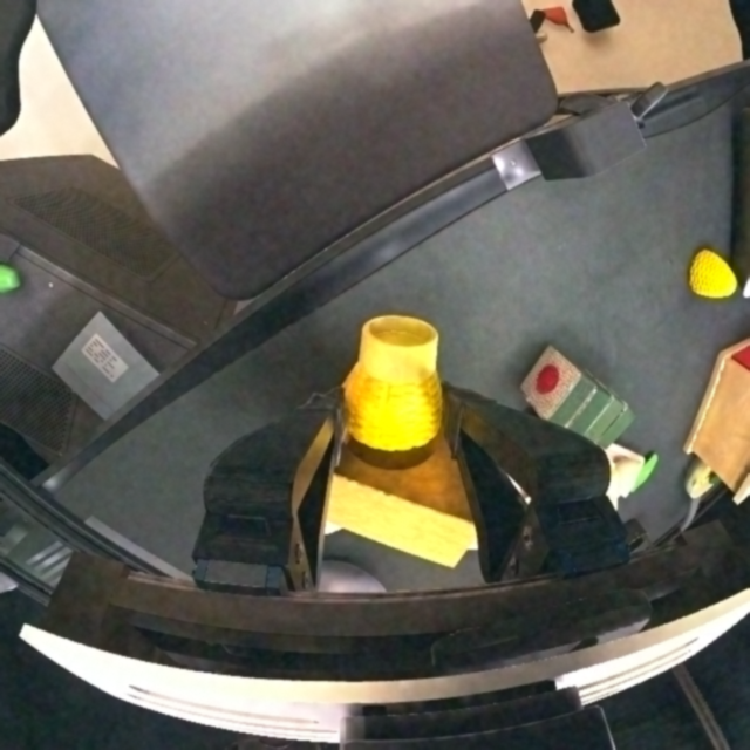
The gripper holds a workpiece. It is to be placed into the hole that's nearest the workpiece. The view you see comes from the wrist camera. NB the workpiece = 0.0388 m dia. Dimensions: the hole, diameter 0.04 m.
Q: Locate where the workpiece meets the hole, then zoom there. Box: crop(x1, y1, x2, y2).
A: crop(280, 280, 480, 480)
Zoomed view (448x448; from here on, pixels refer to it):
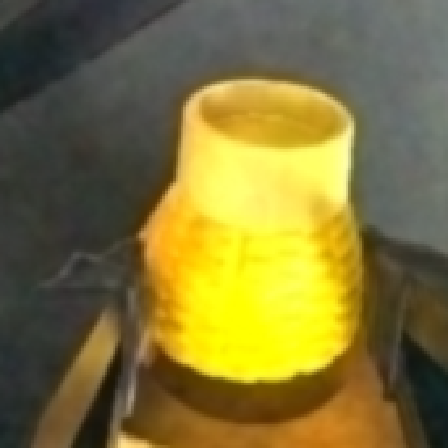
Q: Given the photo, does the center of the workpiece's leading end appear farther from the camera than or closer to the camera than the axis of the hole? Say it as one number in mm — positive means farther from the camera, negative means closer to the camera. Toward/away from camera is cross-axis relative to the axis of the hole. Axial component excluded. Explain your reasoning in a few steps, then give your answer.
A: Leading end at [247, 313], hole at [248, 332]
Gap along the axis ≈ 5.1 mm
Pushed straight in, it lands at [245, 332]
Its miss has a component of 0.5 px closer to the camera
Scale that way ≈ 4.25 px/mm
Offset = 0.5 / 4.25 = 0.1 mm
So: -0.1
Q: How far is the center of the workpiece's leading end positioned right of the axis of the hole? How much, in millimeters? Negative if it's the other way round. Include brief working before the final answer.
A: Leading end at [247, 313], hole at [248, 332]
Gap along the axis ≈ 5.1 mm
Pushed straight in, it lands at [245, 332]
Its miss has a component of 2.9 px left
Scale that way ≈ 5.55 px/mm
Offset = 2.9 / 5.55 = 0.5 mm
So: -0.5
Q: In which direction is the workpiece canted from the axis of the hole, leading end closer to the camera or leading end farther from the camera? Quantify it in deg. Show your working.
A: If it were straight, the workpiece would be seen about 41° from end-on
It's seen about 52° from end-on
Its tail end leans 52 - 41 = 11° farther from the camera, so its leading end points closer to the camera
So: 11° closer
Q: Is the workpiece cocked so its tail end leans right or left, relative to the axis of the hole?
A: Left
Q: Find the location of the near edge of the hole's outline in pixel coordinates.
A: [233, 424]
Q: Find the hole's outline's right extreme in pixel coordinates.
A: [357, 348]
